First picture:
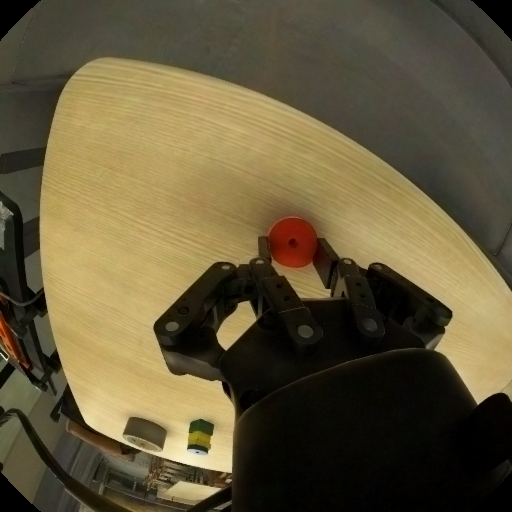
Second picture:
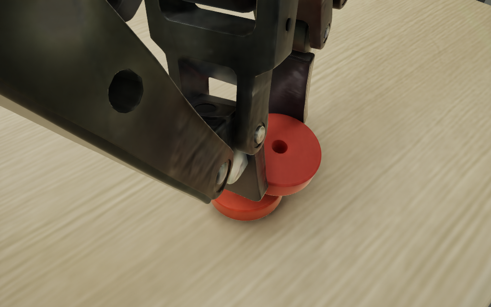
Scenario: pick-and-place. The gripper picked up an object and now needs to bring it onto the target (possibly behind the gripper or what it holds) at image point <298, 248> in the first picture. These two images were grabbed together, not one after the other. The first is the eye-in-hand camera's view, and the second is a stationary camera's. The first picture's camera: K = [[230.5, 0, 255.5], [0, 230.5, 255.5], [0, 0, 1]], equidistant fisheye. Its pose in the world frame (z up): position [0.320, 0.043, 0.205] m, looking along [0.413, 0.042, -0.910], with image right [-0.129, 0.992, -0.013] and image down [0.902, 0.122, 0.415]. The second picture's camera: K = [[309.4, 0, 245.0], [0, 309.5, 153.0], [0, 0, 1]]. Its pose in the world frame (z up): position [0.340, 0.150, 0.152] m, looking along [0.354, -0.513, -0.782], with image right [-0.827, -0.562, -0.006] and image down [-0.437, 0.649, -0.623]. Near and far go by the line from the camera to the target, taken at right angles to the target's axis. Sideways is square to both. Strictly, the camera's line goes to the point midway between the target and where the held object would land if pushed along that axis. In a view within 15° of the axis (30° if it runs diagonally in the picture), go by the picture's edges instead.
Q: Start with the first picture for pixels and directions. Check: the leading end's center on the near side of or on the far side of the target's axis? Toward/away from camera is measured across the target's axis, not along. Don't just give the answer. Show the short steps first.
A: The first picture: leading end at (291, 240), target at (298, 248)
The second picture: leading end at (274, 158), target at (245, 176)
Let g be the gap along the axis, d the offset away from the first picture's camera, and s the offset to the right in the first picture
s ≈ -2.9 mm
In the first picture it looks -7.4 mm out along the axis: 0.41 g + 0.91 d + 0.02 s = -7.4
In the second picture it looks 7.5 mm out along the axis: 0.56 g + 0.06 d - 0.82 s = 7.5
Solving: g = 10.5 mm, d = -12.8 mm
Answer: near side
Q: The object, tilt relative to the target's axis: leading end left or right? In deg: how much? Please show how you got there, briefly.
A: Leading end at (291, 240)
10 mm back along its center line: (293, 243)
If it were straight, that would be at (292, 245)
The difference has a component of 1.4 px right
At about 1.4 px/mm, that's 1.4 / 1.4 = 1.0 mm
Its rear end leans asin(1.0 / 10) = 6° that way, so its leading end points left
Answer: left, 6°
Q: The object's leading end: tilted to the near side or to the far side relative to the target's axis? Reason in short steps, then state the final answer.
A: Leading end at (291, 240)
10 mm back along its center line: (293, 243)
If it were straight, that would be at (292, 245)
The difference has a component of 1.9 px to the near side
At about 1.3 px/mm, that's 1.9 / 1.3 = 1.5 mm
Its rear end leans asin(1.5 / 10) = 9° that way, so its leading end points to the far side
Answer: far side
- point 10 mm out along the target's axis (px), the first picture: (300, 253)
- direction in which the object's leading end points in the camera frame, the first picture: [-0.02, -0.25, 0.97]
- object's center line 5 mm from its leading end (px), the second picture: (277, 152)
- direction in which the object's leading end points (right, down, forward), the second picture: [-0.13, 0.53, 0.84]
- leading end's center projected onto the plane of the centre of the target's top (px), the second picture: (273, 172)
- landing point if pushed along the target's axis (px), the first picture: (289, 236)
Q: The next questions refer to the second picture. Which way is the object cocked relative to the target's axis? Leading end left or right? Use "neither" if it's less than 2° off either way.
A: left
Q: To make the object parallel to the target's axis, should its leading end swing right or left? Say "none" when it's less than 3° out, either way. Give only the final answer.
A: right
